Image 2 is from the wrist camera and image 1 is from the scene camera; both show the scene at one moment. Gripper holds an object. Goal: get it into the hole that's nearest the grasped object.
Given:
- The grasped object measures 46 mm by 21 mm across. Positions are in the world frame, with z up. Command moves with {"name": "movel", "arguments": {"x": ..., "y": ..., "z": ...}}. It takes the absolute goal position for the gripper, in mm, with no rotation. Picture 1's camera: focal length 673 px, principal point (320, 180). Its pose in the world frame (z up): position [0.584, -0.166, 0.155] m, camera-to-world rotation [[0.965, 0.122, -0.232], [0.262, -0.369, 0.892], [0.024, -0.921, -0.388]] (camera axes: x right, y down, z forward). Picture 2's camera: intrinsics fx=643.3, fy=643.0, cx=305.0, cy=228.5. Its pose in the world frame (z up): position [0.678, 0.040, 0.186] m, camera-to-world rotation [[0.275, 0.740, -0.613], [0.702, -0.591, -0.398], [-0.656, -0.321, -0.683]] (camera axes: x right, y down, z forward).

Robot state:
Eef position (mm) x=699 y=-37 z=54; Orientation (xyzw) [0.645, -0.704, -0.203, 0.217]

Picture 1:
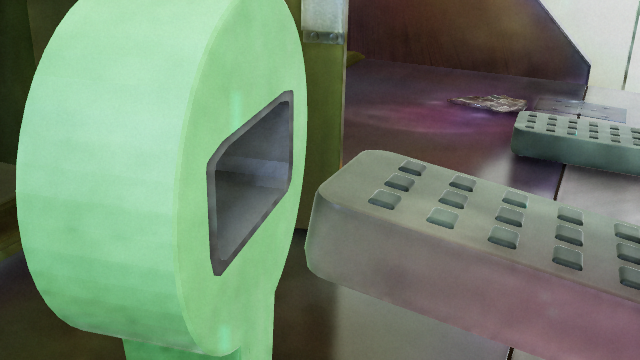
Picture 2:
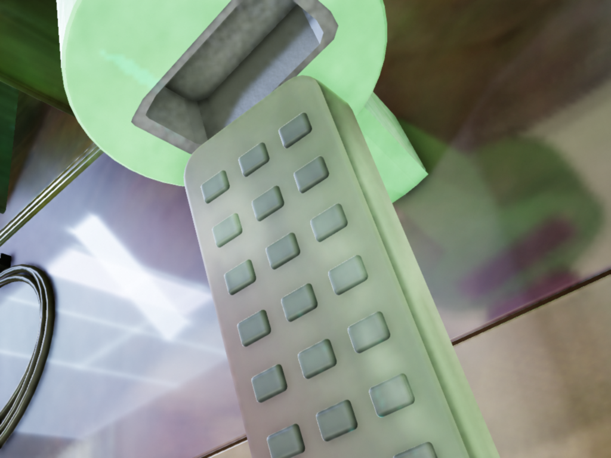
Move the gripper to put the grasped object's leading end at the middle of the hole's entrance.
{"name": "movel", "arguments": {"x": 679, "y": -37, "z": 59}}
